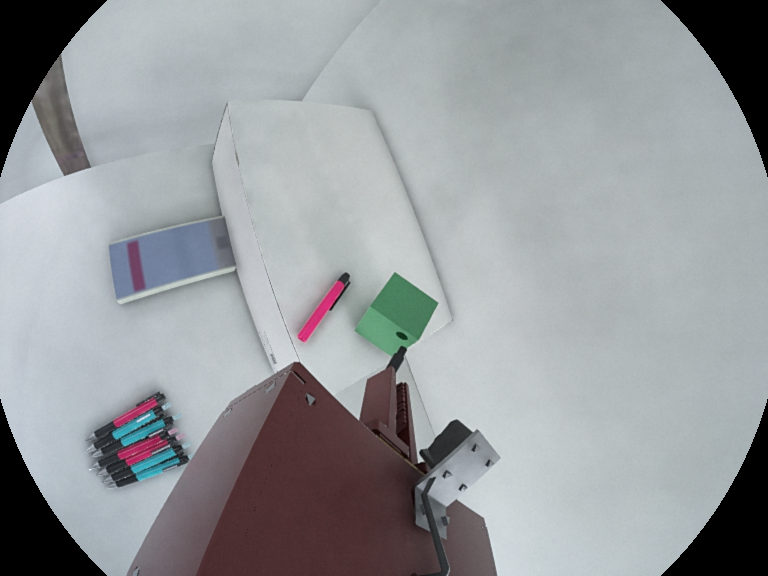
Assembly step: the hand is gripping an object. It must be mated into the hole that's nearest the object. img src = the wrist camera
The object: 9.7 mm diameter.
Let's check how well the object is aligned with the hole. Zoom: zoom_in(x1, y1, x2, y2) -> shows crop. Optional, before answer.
zoom_in(370, 310, 470, 410)
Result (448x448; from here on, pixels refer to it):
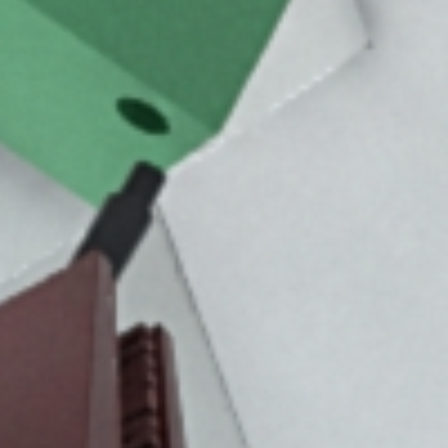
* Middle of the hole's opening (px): (142, 116)
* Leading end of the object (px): (150, 173)
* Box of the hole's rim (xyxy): [115, 96, 170, 136]
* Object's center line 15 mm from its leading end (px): (114, 235)
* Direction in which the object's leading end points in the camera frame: [0.46, -0.60, 0.66]
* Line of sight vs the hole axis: 63°
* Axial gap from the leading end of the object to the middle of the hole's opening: 9 mm
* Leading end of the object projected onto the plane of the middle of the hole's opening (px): (172, 134)
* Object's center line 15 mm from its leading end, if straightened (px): (111, 239)
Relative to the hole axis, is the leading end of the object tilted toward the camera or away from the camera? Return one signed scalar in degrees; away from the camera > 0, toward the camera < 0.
8
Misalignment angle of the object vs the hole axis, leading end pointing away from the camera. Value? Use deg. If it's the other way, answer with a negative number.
8
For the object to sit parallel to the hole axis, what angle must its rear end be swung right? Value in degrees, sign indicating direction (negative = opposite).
0
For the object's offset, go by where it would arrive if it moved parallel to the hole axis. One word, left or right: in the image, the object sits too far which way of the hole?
right
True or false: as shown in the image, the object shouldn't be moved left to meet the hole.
False
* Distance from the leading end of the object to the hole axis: 6 mm
